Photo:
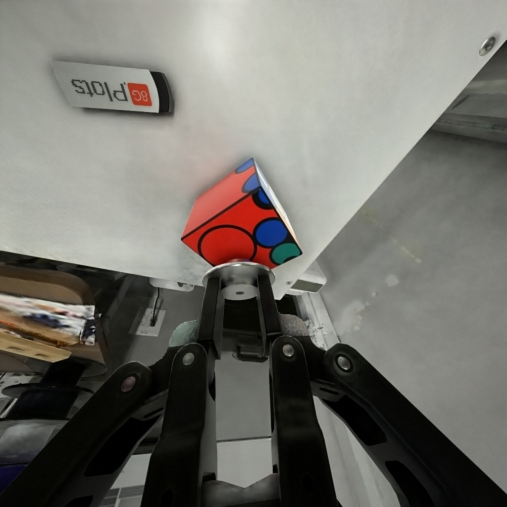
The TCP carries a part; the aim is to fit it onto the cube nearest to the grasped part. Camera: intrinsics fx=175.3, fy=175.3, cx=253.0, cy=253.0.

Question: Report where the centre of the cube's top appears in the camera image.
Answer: (245, 248)
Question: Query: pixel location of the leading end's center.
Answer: (238, 266)
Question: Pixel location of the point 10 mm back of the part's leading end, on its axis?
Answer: (239, 280)
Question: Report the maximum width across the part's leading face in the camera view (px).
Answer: 31
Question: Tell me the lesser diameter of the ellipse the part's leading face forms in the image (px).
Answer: 15
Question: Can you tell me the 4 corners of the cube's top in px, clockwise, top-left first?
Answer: (179, 240), (261, 185), (303, 254), (236, 286)
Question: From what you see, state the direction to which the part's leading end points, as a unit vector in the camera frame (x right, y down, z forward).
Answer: [-0.08, -0.83, 0.56]
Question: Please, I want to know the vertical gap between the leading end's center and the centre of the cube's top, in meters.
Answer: 0.0052
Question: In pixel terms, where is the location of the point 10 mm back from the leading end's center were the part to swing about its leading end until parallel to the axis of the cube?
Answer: (239, 278)
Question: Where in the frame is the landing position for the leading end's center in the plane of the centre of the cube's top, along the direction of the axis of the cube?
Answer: (238, 260)
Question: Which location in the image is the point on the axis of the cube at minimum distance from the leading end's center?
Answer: (246, 253)
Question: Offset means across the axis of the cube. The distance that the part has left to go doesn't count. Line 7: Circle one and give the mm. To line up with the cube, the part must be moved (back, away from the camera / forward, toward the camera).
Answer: Forward, toward the camera, 11.0 mm
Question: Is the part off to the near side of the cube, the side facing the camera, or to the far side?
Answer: far
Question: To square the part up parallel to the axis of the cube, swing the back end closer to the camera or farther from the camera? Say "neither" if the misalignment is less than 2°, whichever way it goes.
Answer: closer
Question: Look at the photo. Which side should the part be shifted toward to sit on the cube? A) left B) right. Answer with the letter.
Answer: B
